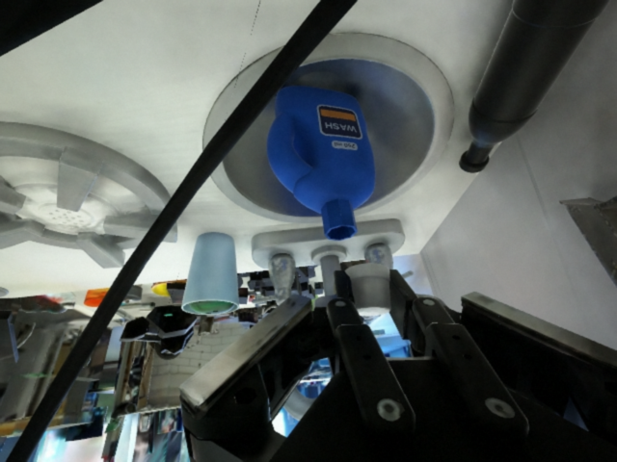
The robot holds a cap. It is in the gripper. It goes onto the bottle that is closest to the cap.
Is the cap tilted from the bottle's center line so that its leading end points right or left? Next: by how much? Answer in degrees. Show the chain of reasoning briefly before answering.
Leading end at [366, 271]
20 mm back along its center line: [370, 306]
If it were straight, that would be at [374, 306]
The difference has a component of 4.0 px left
At about 1.89 px/mm, that's 4.0 / 1.89 = 2.1 mm
Its rear end leans asin(2.1 / 20) = 6° that way, so its leading end points right
=> right, 6 deg
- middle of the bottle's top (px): [341, 233]
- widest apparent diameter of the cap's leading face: 45 px
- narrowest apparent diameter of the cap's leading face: 16 px
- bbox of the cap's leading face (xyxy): [344, 262, 389, 279]
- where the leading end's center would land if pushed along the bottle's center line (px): [358, 232]
